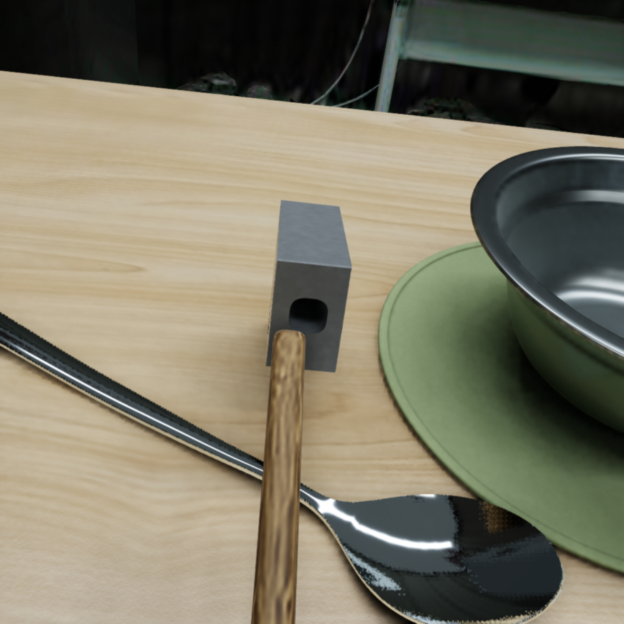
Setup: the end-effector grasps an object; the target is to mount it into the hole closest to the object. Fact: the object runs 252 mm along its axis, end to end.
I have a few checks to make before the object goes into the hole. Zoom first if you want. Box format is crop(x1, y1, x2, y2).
crop(210, 260, 400, 450)
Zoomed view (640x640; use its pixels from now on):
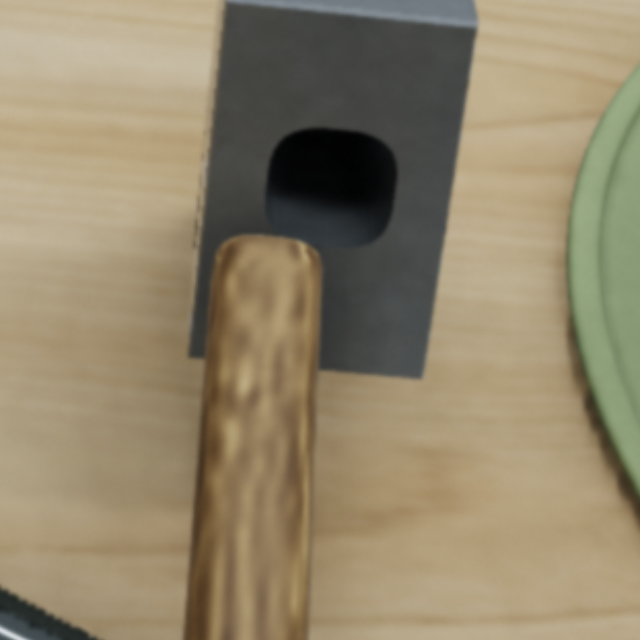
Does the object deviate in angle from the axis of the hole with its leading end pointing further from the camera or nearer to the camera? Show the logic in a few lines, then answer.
Leading end at [266, 271]
20 mm back along its center line: [253, 496]
If it were straight, that would be at [263, 426]
The difference has a component of 76.8 px further from the camera
At about 14.29 px/mm, that's 76.8 / 14.29 = 5.4 mm
Its tail end leans asin(5.4 / 20) = 16° that way, so its leading end points nearer to the camera
Answer: nearer
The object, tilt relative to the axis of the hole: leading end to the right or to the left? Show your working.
Leading end at [266, 271]
20 mm back along its center line: [253, 496]
If it were straight, that would be at [263, 426]
The difference has a component of 11.8 px to the left
At about 16.73 px/mm, that's 11.8 / 16.73 = 0.7 mm
Its tail end leans asin(0.7 / 20) = 2° that way, so its leading end points to the right
Answer: right
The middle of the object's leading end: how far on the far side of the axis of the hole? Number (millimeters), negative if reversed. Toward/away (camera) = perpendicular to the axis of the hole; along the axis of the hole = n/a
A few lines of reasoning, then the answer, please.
Leading end at [266, 271], hole at [330, 189]
Gap along the axis ≈ 14.4 mm
Pushed straight in, it lands at [268, 180]
Its miss has a component of 9.4 px nearer to the camera
Scale that way ≈ 12.43 px/mm
Offset = 9.4 / 12.43 = 0.8 mm
Answer: -0.8
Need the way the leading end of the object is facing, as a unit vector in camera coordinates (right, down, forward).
[0.01, -0.65, 0.76]
